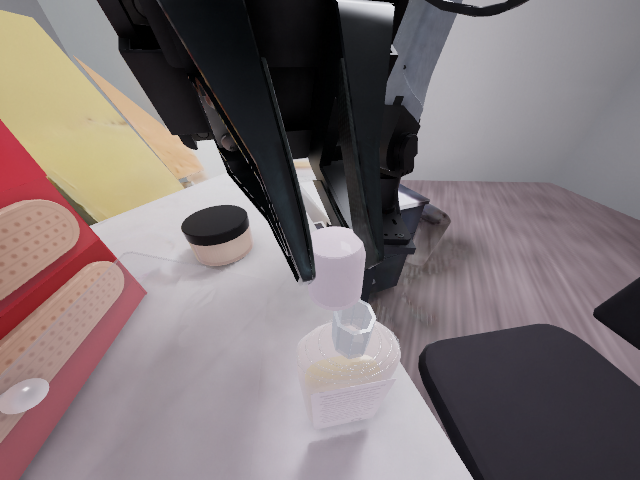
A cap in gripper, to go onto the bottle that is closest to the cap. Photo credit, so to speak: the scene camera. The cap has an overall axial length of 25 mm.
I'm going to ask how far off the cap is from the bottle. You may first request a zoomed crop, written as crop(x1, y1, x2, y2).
crop(260, 210, 400, 350)
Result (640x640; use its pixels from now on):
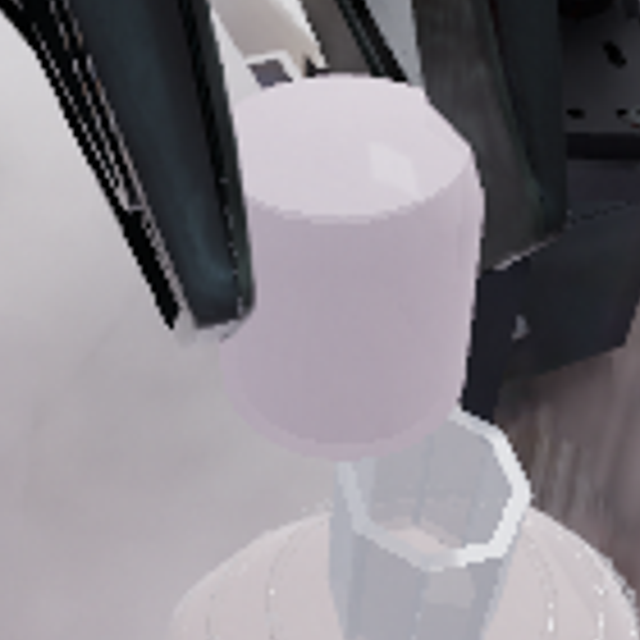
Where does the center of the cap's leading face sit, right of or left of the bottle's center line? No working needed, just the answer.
Left
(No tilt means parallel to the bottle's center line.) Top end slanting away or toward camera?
away
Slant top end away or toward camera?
toward
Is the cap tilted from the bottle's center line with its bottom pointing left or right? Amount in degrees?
4° right
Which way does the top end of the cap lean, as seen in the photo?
Left
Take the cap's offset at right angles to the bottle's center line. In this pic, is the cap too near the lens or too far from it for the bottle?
Too far
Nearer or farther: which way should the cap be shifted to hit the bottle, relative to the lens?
Nearer
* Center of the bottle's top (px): [432, 477]
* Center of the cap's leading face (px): [342, 359]
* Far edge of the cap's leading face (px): [357, 280]
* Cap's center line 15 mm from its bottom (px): [340, 223]
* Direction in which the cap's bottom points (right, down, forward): [0.05, 0.84, 0.53]
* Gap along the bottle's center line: 7.1 mm
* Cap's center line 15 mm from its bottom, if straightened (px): [350, 233]
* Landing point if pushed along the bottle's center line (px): [338, 409]
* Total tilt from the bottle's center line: 5°
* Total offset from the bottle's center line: 10.3 mm
